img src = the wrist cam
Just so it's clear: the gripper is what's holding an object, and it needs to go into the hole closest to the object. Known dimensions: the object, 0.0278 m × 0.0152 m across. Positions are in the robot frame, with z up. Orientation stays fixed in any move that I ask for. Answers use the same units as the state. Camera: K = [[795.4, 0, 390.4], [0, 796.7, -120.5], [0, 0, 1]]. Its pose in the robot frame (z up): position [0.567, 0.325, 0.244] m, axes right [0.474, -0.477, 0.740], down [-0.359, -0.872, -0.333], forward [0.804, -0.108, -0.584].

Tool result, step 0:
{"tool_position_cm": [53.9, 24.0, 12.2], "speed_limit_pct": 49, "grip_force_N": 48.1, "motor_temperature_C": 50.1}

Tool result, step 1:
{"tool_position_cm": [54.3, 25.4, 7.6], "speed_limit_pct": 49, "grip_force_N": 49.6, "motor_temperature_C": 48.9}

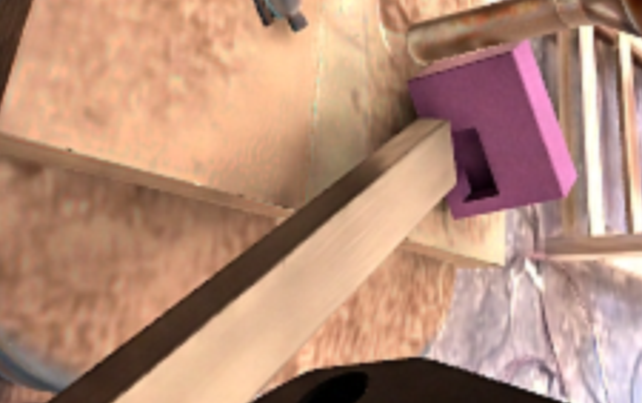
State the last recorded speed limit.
49%
